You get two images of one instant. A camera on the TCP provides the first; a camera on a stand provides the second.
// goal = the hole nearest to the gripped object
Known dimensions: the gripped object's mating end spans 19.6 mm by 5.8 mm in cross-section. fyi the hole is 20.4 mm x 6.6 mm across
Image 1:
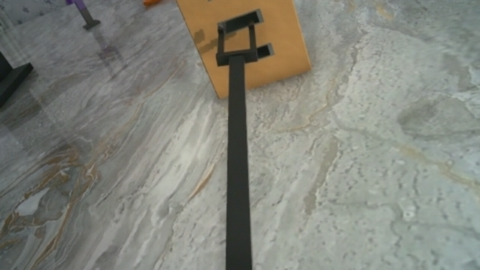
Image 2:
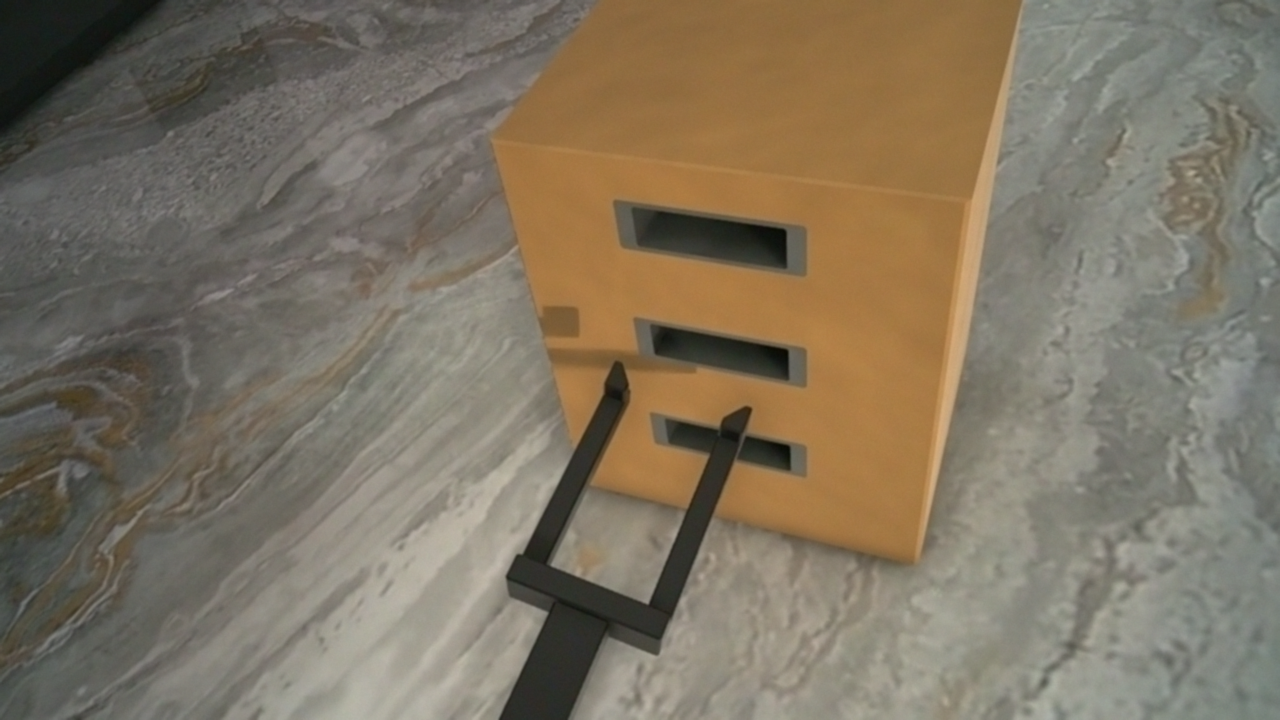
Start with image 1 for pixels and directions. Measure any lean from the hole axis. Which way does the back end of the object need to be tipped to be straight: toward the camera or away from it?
The back end needs to be tipped toward the camera.

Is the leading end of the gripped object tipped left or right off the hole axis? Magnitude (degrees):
0°

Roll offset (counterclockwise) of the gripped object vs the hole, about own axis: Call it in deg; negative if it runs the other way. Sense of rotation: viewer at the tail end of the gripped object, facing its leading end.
-12

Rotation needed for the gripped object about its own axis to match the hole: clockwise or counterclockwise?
Counterclockwise

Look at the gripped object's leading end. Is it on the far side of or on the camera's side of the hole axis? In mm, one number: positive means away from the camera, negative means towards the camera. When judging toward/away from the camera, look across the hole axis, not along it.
-0.1

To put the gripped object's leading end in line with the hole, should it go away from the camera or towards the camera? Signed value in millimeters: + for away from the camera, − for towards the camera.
0.1
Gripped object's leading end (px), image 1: x=236, y=28
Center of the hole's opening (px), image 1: x=240, y=22
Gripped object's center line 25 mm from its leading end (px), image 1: x=236, y=50
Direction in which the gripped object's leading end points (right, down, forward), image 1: [-0.01, -0.63, 0.78]
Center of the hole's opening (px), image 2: x=718, y=352
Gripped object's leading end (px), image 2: x=682, y=394
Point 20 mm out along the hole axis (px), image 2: x=670, y=460
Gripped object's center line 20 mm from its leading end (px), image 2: x=626, y=517
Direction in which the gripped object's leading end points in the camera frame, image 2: [0.37, -0.75, 0.55]
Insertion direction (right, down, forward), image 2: [0.36, -0.70, 0.61]
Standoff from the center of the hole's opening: 9.5 mm
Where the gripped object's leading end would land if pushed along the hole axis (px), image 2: x=704, y=345
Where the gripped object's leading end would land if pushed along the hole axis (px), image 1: x=236, y=22

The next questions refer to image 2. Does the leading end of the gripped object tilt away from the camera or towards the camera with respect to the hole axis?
Towards
